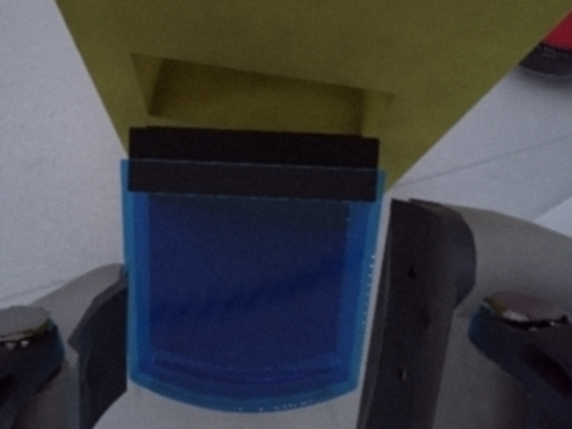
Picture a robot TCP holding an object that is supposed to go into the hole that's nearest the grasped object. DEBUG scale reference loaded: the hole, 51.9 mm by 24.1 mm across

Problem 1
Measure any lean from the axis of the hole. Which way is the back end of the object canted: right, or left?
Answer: It's canted right.

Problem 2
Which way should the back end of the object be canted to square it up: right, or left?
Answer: It should be canted left.

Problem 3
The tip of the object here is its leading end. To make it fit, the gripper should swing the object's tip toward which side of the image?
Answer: Right

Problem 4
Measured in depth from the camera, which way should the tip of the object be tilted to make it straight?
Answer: Away from the camera

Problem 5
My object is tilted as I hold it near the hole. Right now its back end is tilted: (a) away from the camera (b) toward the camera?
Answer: a

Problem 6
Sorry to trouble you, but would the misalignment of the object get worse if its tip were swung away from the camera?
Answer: No

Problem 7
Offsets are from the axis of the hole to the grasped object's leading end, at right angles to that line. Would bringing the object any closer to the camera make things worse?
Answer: Yes

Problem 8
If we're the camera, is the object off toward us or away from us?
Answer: toward us

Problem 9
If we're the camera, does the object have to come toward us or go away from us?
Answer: away from us
